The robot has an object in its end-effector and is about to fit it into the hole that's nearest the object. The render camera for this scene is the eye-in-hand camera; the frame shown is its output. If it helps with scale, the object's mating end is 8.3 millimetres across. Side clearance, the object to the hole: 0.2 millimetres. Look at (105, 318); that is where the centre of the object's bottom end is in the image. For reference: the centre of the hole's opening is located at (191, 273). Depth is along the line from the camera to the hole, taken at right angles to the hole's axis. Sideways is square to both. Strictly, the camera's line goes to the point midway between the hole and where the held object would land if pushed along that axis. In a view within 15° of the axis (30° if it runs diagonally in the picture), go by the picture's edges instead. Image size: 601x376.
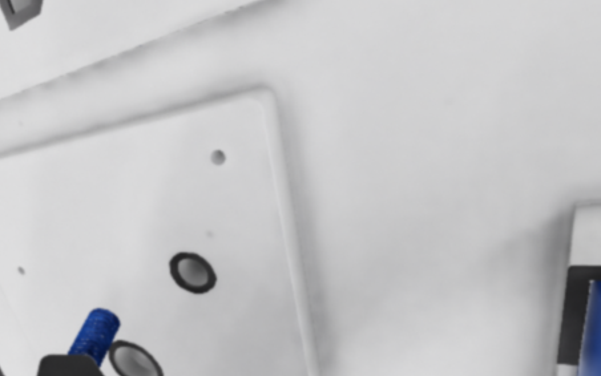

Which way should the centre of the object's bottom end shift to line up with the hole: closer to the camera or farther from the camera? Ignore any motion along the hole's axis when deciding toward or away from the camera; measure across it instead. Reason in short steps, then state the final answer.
Leading end at (105, 318), hole at (191, 273)
Gap along the axis ≈ 23.8 mm
Pushed straight in, it lands at (154, 268)
Its miss has a component of 21.6 px farther from the camera
Scale that way ≈ 2.75 px/mm
Offset = 21.6 / 2.75 = 7.9 mm
Final answer: Closer

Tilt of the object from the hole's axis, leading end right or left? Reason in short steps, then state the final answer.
Leading end at (105, 318)
10 mm back along its center line: (89, 348)
If it were straight, that would be at (81, 343)
The difference has a component of 9.2 px right
At about 4.23 px/mm, that's 9.2 / 4.23 = 2.2 mm
Its tail end leans asin(2.2 / 10) = 13° that way, so its leading end points left
Final answer: Left
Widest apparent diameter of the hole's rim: 34 px
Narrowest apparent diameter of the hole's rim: 25 px
